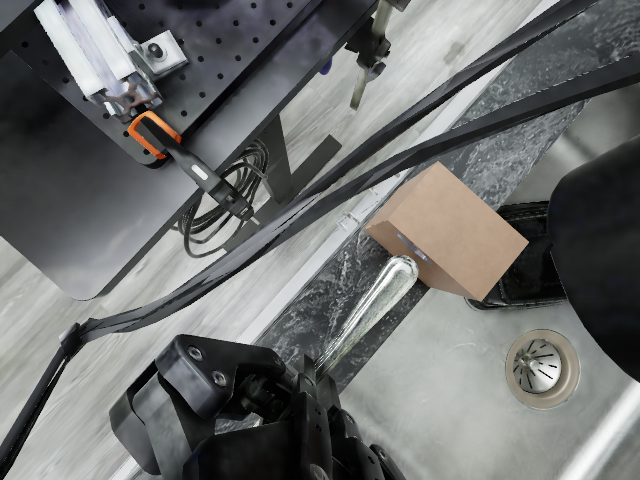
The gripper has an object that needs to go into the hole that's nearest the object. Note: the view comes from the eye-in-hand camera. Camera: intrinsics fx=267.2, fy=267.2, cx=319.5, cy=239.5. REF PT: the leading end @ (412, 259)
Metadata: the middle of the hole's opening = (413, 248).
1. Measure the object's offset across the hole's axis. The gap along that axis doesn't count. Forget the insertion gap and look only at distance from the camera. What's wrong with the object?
Too close to the camera.
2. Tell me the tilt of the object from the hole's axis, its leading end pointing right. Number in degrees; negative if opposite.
0.4
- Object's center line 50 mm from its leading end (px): (361, 319)
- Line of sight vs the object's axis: 78.3°
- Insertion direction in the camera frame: [0.66, -0.75, 0.07]
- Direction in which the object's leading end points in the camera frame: [0.66, -0.75, 0.04]
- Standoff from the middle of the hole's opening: 9 mm
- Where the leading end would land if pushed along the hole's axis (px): (421, 249)
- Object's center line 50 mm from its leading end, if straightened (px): (361, 320)
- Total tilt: 1.5°
